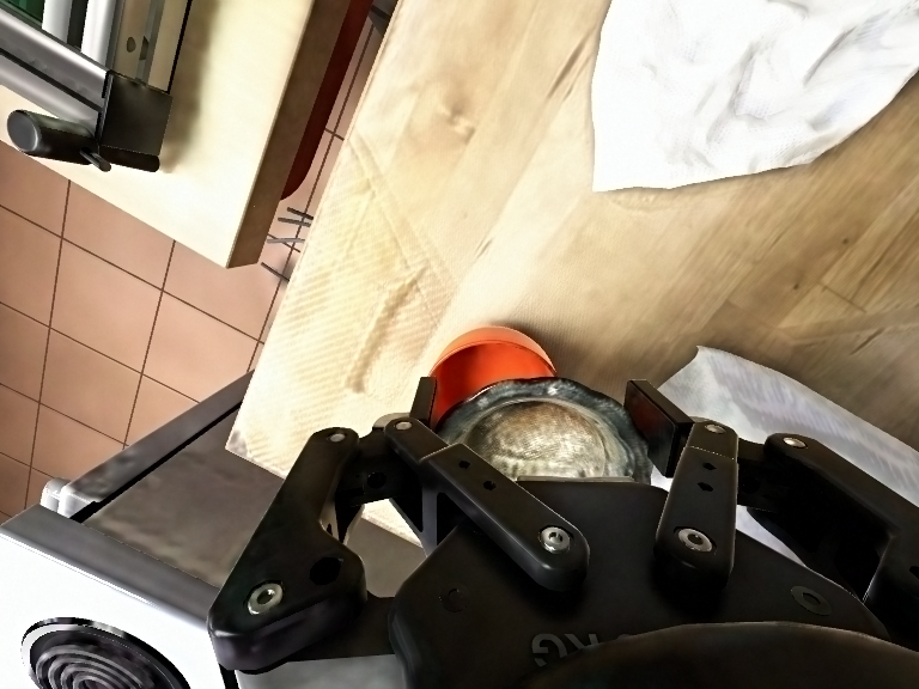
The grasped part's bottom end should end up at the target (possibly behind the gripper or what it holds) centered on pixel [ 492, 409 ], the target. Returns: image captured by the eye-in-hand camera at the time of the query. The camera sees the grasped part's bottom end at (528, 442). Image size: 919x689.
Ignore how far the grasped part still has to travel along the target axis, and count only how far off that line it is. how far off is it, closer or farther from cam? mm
farther, 9.3 mm
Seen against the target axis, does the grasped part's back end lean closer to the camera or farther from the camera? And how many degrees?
0°
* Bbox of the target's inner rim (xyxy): [423, 344, 562, 467]
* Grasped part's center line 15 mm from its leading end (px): (531, 462)
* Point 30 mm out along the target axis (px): (491, 442)
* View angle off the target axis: 29°
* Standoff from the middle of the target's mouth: 16.5 mm
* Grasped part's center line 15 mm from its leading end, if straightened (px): (531, 462)
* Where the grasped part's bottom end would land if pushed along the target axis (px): (526, 424)
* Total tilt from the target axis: 1°
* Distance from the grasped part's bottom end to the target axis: 19.2 mm
